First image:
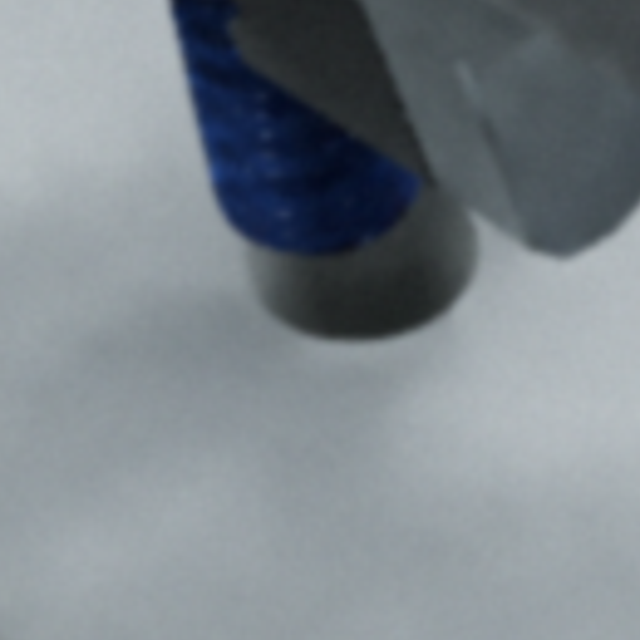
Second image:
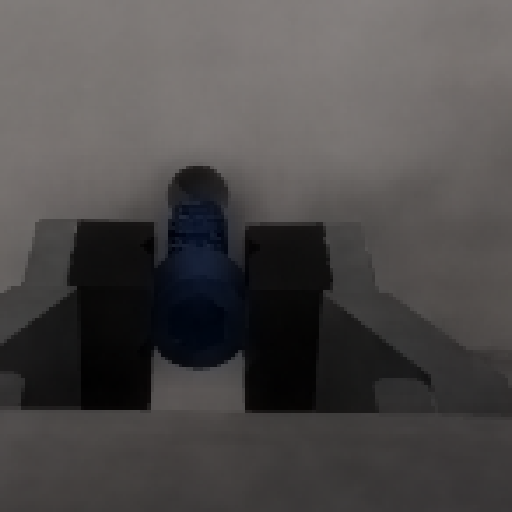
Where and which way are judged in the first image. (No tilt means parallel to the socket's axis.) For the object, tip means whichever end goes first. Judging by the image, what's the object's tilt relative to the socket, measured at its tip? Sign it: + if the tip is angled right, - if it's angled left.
3°
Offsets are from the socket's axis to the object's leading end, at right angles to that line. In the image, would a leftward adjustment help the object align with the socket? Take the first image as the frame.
No
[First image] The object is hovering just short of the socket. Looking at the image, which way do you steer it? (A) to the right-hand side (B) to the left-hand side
A
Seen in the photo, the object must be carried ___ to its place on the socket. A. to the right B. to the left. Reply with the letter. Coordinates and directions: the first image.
A
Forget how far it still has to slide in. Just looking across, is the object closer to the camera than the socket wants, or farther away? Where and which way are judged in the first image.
closer
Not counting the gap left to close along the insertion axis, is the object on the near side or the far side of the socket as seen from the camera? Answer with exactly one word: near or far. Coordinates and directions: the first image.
near
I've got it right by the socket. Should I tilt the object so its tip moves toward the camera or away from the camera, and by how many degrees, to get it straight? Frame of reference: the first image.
Tip toward the camera, 7°
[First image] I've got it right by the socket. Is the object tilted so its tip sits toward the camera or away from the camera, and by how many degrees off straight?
Tip away from the camera, 7°
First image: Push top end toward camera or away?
away
